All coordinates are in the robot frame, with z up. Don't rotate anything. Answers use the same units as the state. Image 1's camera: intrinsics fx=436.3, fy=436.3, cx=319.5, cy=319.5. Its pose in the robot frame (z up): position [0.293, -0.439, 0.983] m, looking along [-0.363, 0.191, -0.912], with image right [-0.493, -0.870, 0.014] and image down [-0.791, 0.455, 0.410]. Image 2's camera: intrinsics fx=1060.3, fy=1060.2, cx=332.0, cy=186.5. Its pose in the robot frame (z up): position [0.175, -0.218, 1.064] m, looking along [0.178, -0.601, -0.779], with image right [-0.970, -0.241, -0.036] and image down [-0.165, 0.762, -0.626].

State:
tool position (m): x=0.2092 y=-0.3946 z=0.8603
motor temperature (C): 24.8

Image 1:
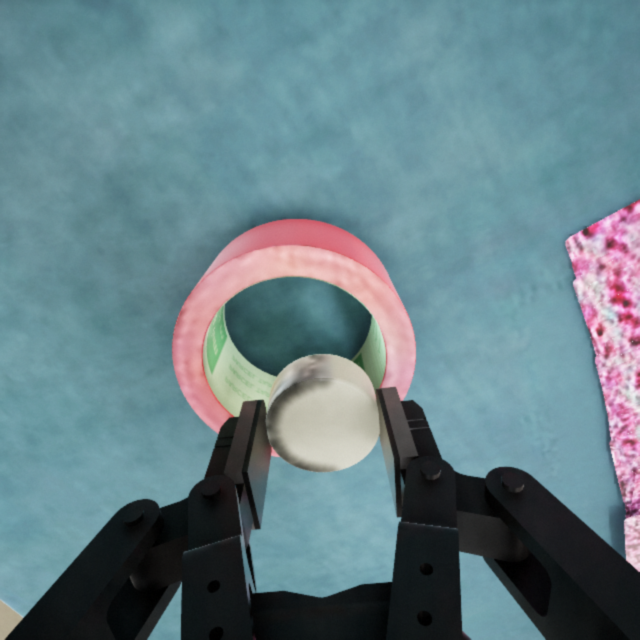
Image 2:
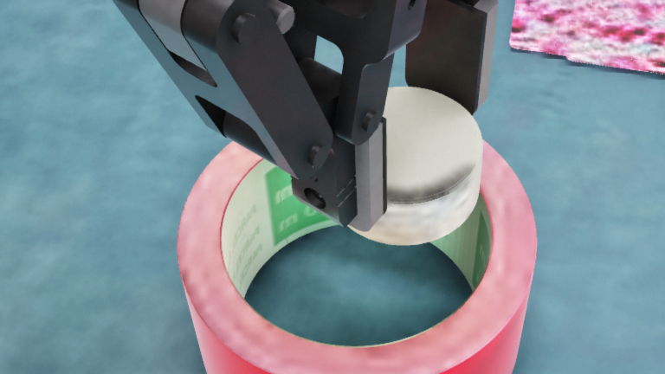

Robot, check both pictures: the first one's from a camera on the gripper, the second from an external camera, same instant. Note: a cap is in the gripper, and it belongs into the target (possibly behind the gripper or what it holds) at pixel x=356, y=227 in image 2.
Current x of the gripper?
0.2092
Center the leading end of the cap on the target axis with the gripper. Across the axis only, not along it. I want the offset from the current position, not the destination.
x=0.0119 y=0.0059 z=0.0000
